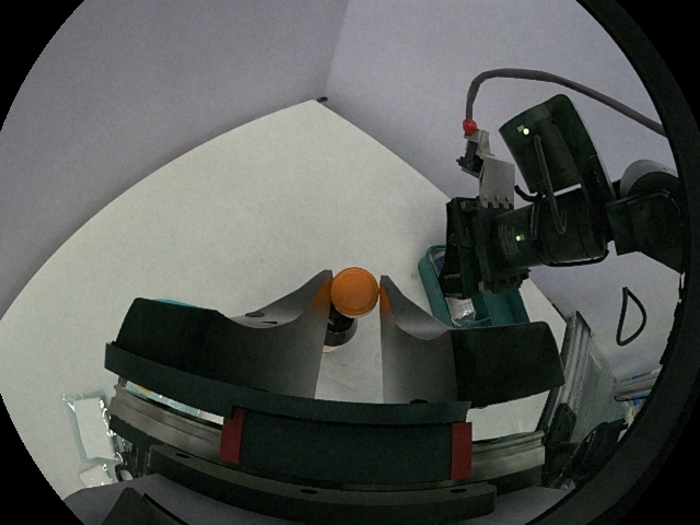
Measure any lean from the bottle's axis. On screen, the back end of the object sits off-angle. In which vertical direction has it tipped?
Down

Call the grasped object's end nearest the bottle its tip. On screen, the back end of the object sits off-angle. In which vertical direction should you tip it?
Up

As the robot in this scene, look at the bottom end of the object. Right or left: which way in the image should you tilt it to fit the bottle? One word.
left

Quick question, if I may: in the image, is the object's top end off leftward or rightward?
It is off 17° leftward.

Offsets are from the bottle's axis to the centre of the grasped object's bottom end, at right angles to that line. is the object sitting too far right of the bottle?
yes

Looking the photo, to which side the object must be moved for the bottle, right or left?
Left
